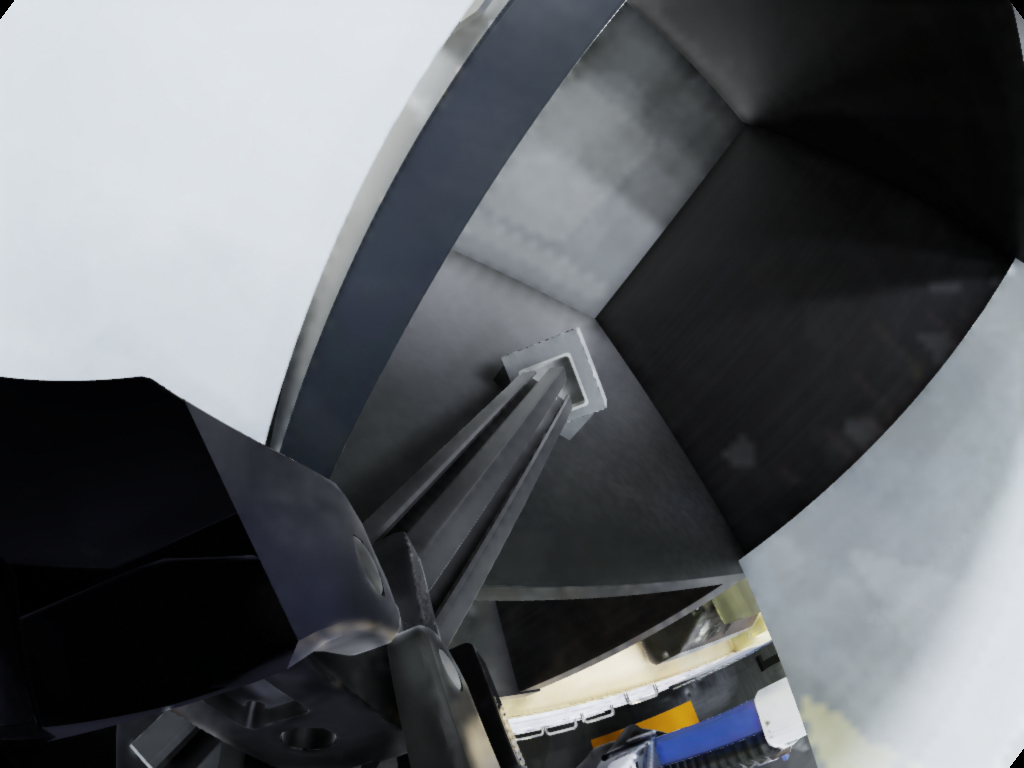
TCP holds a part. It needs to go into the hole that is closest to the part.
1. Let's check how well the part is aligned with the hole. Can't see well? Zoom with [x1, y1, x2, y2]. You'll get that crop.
[470, 330, 620, 480]
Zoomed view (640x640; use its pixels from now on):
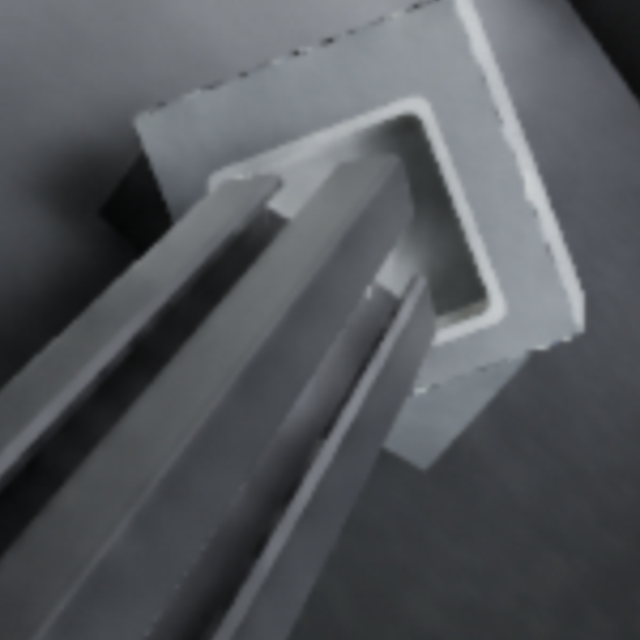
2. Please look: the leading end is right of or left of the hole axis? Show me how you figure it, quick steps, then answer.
Leading end at [326, 261], hole at [355, 246]
Gap along the axis ≈ 14.4 mm
Pushed straight in, it lands at [342, 244]
Its miss has a component of 13.7 px left
Scale that way ≈ 7.31 px/mm
Offset = 13.7 / 7.31 = 1.9 mm
Answer: Left
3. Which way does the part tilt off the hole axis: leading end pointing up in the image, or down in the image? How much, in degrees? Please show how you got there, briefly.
Leading end at [326, 261]
50 mm back along its center line: [223, 402]
If it were straight, that would be at [256, 335]
The difference has a component of 69.5 px down in the image
At about 9.53 px/mm, that's 69.5 / 9.53 = 7.3 mm
Its back end leans asin(7.3 / 50) = 8° that way, so its leading end points up in the image
Answer: 8° up
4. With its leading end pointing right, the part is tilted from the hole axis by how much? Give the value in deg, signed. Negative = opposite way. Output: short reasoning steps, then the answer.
Leading end at [326, 261]
50 mm back along its center line: [223, 402]
If it were straight, that would be at [256, 335]
The difference has a component of 34.6 px left
At about 9.59 px/mm, that's 34.6 / 9.59 = 3.6 mm
Its back end leans asin(3.6 / 50) = 4° that way, so its leading end points right
Answer: +4
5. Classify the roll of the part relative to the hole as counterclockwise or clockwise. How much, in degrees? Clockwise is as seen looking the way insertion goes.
11° clockwise
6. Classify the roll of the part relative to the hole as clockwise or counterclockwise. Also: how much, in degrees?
11° clockwise
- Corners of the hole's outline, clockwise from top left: [218, 184], [417, 107], [494, 310], [295, 381]
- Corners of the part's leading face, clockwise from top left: [214, 182], [402, 152], [439, 340], [255, 363]
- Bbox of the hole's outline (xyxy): [218, 107, 494, 381]
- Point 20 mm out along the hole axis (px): [335, 270]
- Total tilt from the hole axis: 9°
